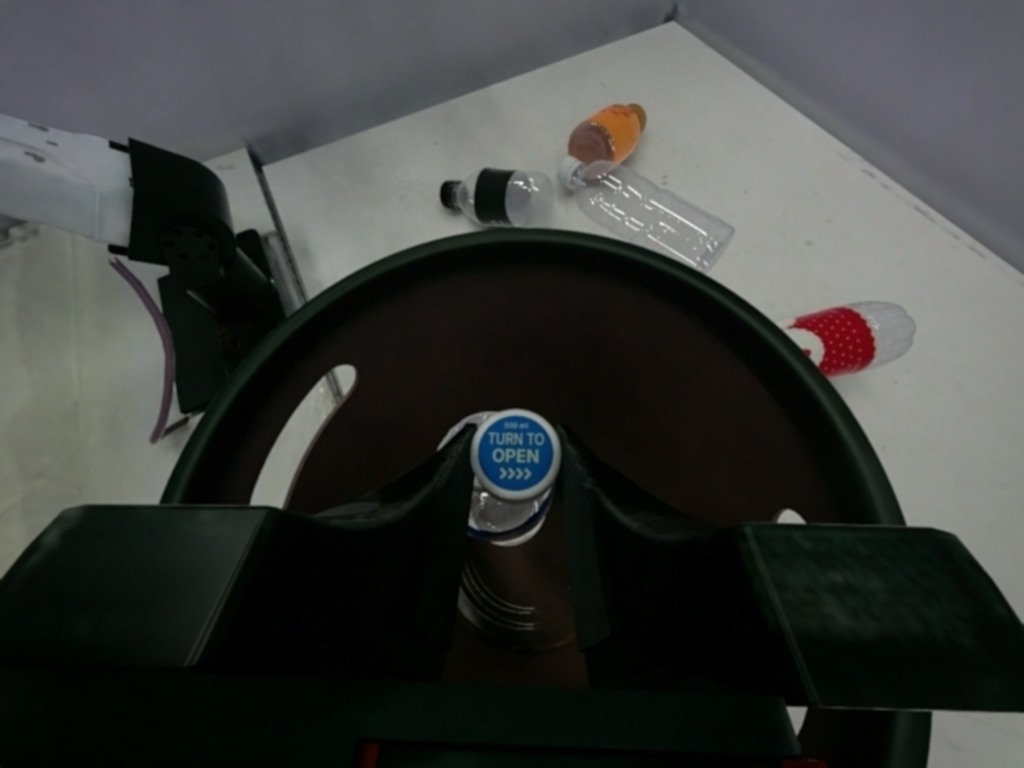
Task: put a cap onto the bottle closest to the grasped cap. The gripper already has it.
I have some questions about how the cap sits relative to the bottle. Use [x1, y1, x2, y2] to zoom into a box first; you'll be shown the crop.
[380, 390, 610, 620]
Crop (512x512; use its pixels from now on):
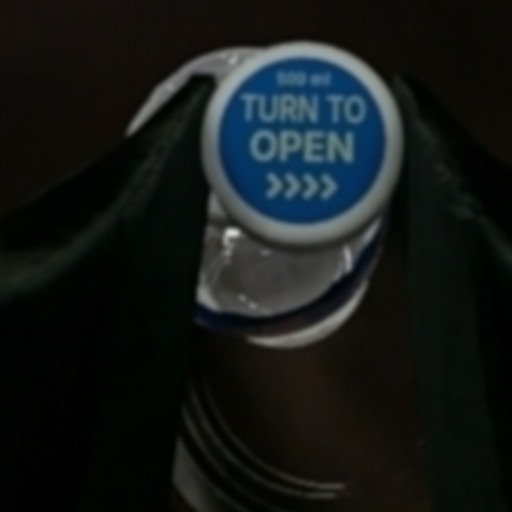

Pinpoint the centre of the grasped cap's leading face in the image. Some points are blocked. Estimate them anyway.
(303, 155)

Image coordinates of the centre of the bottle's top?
(227, 122)

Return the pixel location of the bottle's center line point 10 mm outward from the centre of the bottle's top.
(220, 105)

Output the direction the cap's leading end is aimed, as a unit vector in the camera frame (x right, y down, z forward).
[0.03, 0.36, 0.93]

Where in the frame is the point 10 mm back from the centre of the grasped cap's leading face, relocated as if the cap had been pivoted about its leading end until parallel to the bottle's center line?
(301, 140)

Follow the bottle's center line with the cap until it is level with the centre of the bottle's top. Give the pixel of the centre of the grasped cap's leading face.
(304, 162)

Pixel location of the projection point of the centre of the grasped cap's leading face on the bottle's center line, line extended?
(223, 114)

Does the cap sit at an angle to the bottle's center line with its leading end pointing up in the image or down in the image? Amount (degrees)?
3° up

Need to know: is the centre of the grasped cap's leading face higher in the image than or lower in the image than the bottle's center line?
lower

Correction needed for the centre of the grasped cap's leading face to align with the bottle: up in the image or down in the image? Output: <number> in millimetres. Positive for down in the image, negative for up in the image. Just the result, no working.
-7.0

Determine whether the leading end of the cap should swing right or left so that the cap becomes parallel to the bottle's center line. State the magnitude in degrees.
1° right
